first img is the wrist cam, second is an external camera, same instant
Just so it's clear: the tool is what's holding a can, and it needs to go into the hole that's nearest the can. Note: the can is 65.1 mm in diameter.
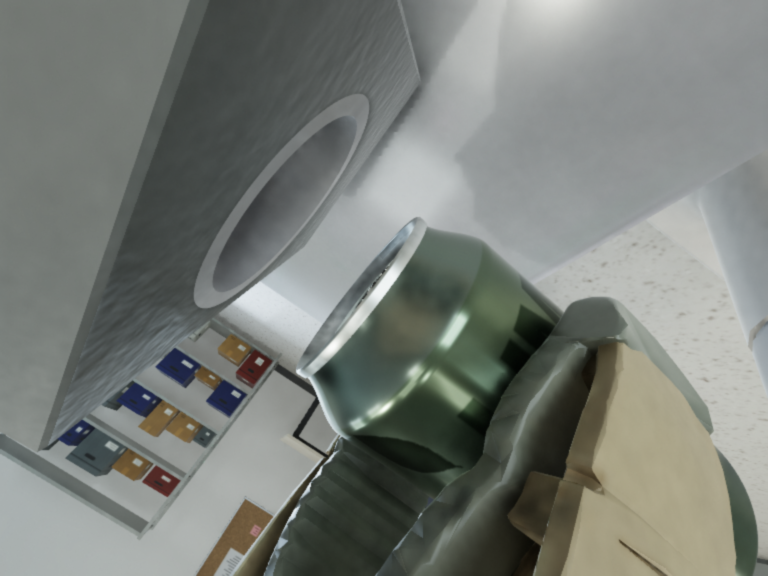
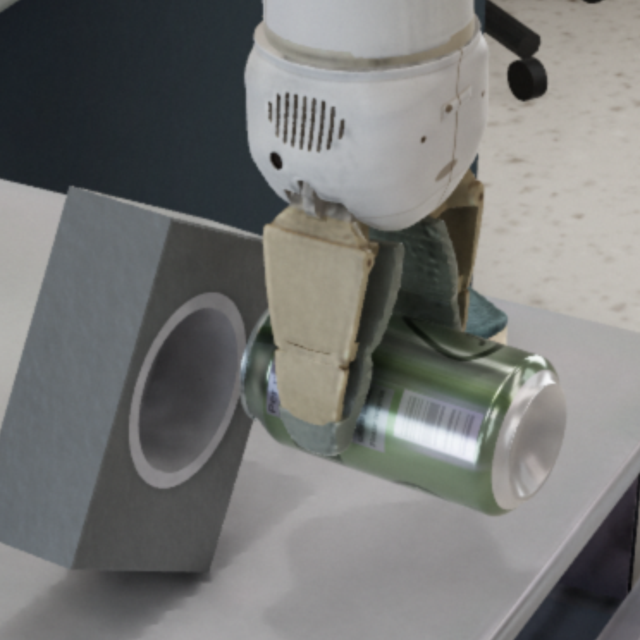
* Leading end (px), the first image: [356, 290]
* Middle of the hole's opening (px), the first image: [291, 209]
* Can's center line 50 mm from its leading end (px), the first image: [484, 391]
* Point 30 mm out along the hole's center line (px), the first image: [360, 265]
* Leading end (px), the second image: [274, 357]
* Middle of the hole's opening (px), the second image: [189, 390]
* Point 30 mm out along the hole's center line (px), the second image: [250, 411]
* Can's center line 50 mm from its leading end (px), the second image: [380, 392]
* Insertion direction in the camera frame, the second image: [-0.84, -0.28, 0.46]
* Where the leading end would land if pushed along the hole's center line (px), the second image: [209, 336]
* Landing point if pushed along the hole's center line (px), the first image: [260, 215]
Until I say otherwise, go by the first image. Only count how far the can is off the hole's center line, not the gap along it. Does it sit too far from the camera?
No.
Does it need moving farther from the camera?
Yes.
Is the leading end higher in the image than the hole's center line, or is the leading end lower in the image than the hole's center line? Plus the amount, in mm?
Lower, 7.1 mm
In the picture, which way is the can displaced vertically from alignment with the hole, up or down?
Down
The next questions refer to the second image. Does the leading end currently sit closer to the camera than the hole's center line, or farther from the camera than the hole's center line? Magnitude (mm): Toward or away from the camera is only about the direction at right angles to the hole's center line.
Farther, 1.7 mm
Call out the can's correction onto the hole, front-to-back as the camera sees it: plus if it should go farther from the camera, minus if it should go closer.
-1.7 mm
